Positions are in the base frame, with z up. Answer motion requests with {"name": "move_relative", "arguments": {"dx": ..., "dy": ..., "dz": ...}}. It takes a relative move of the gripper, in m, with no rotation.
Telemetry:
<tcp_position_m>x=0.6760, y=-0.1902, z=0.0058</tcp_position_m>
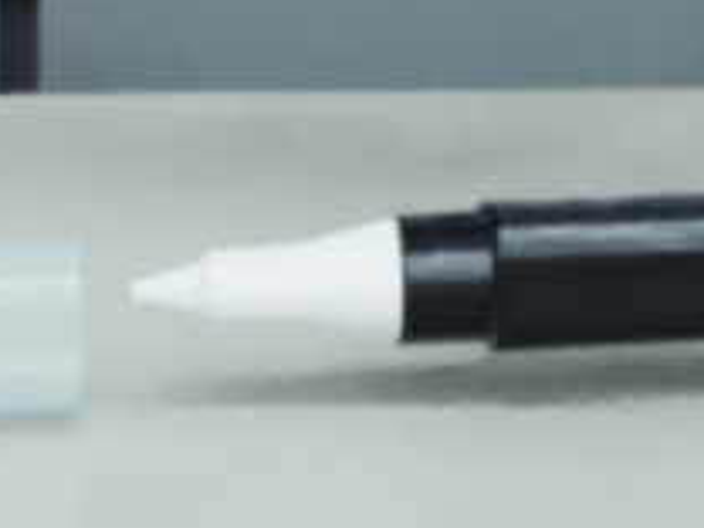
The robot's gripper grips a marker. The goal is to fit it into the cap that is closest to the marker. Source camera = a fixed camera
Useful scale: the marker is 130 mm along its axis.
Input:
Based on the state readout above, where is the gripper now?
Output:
x=0.6760, y=-0.1902, z=0.0058
